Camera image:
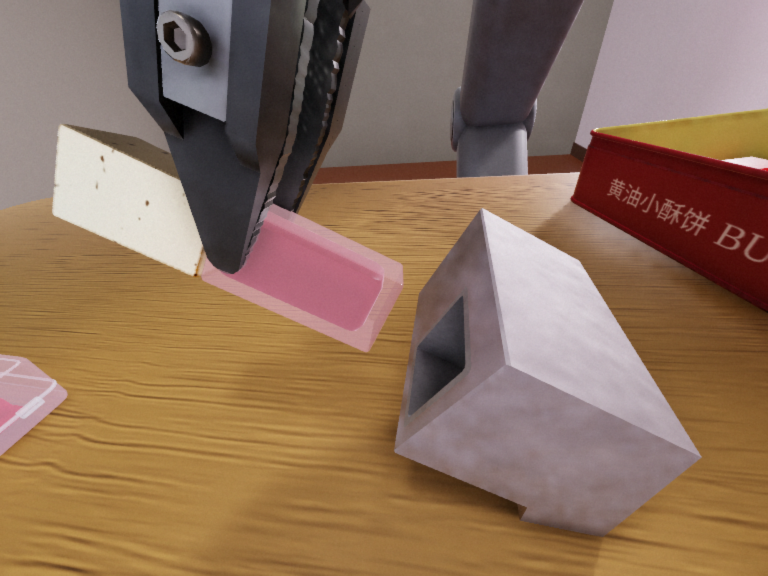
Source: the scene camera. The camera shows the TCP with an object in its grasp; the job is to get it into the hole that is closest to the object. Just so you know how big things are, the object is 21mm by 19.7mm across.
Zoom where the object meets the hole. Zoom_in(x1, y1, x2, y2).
zoom_in(110, 110, 550, 550)
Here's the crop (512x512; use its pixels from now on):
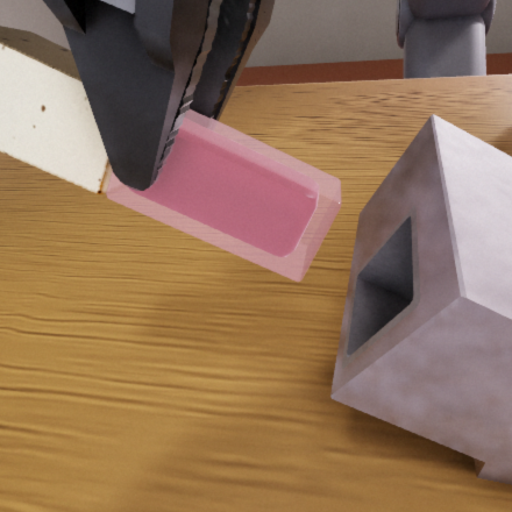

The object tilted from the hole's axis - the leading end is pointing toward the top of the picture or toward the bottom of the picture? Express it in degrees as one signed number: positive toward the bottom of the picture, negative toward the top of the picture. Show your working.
Leading end at (322, 228)
50 mm back along its center line: (121, 135)
If it were straight, that would be at (120, 131)
The difference has a component of 3.1 px toward the bottom of the picture
At about 4.52 px/mm, that's 3.1 / 4.52 = 0.7 mm
Its tail end leans asin(0.7 / 50) = 1° that way, so its leading end points toward the top of the picture
Answer: -1

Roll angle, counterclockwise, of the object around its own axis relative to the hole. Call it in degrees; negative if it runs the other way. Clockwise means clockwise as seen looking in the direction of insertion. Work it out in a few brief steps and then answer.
Across its leading end, its midline runs from (304, 263) to (342, 190)
Matched to the hole, that would run from (306, 254) to (341, 197)
So it's rolled about 20° counterclockwise
Answer: 20

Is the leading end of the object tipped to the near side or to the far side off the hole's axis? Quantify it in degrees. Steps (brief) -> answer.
If it were straight, the object would be seen about 81° from end-on
It's seen about 82° from end-on
Its tail end leans 82 - 81 = 1° to the far side, so its leading end points to the near side
Answer: near side, 1 deg

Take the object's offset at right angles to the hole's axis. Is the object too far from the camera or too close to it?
Too far from the camera, by 6.9 mm.

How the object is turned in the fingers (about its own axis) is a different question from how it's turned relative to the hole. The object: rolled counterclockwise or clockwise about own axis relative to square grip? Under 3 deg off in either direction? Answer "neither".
counterclockwise
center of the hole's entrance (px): (379, 285)
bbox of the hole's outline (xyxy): [346, 213, 413, 359]
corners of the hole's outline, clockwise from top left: (410, 213), (413, 300), (346, 359), (357, 275)
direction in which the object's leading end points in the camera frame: [0.90, 0.42, 0.10]
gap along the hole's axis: 15.7 mm
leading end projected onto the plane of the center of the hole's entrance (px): (380, 256)
